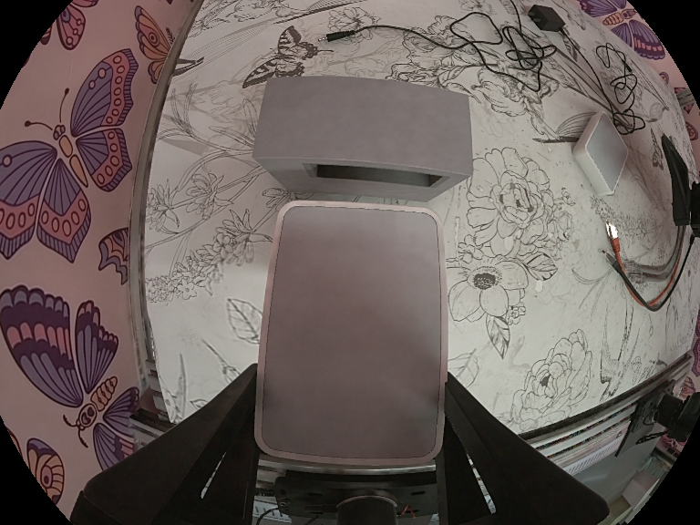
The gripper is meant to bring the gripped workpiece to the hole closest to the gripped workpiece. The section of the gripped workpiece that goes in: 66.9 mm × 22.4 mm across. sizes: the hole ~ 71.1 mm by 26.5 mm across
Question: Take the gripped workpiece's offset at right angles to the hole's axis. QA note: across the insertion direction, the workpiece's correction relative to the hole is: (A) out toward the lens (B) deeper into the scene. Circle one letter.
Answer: B
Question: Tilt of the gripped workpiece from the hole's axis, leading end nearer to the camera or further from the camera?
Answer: Further
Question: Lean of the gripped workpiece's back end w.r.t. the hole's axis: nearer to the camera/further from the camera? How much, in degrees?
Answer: Nearer, 22 deg
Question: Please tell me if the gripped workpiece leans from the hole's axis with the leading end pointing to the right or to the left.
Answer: Left
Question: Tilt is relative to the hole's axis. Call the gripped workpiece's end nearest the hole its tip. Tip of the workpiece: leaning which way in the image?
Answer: Left
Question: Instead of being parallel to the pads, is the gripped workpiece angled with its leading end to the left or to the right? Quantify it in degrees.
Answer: Right, 1 deg
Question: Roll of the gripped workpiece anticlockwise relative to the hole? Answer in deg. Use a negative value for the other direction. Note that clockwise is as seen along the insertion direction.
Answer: 1
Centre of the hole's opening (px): (375, 175)
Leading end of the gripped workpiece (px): (360, 214)
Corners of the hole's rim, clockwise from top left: (309, 164), (443, 176), (429, 187), (316, 177)
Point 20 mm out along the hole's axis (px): (373, 209)
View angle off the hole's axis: 74 deg
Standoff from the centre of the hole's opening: 28 mm
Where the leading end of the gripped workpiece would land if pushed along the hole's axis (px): (364, 155)
